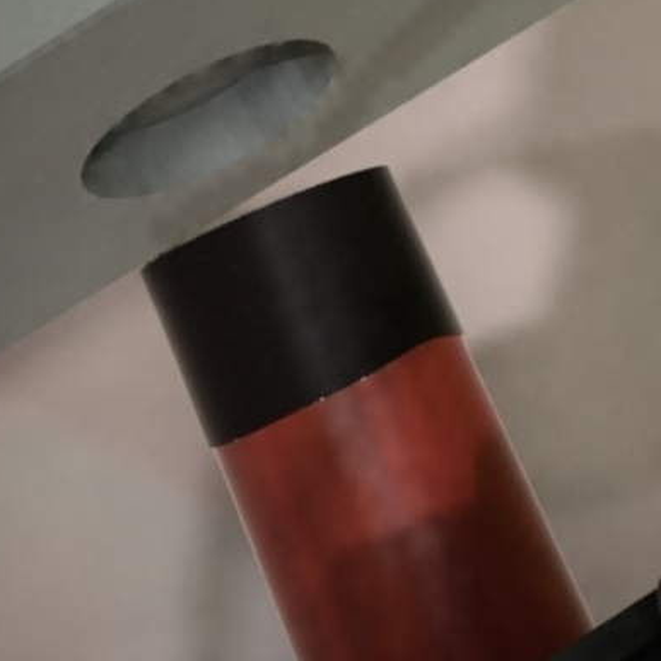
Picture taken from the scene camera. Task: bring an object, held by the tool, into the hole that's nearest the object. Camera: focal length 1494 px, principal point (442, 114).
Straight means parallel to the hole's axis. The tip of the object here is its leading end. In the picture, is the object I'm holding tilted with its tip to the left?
No
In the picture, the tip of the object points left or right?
right
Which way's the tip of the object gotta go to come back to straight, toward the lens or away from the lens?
Away
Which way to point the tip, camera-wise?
Away from the camera.
